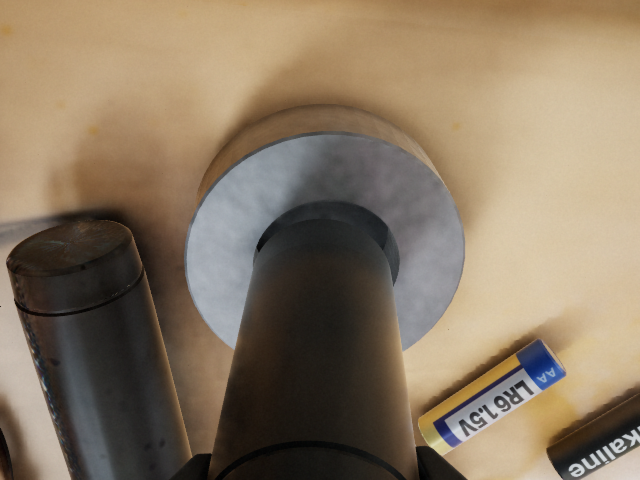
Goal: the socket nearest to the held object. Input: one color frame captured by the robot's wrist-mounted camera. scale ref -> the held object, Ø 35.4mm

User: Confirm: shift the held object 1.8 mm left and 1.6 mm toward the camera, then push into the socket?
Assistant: Not yet. That move goes the wrong way. Tilt the held object's back end 4.6° right and 3.8° away from the camera, pivoting on its leading end. Shift the held object 1.8 mm right and 1.6 mm toward the camera. Then guide it straight in.
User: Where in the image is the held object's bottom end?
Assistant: (321, 281)
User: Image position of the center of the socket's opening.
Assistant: (326, 266)
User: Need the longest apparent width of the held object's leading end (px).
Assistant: 139 px
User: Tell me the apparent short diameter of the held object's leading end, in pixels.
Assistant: 121 px
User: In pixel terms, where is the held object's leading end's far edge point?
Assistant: (329, 339)
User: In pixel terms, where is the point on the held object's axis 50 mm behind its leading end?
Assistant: (316, 413)
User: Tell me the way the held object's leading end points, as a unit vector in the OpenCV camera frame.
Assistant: [0.02, -0.42, 0.91]
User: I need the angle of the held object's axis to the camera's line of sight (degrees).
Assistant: 28.8°
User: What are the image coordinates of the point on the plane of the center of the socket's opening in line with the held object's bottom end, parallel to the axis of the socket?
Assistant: (320, 273)
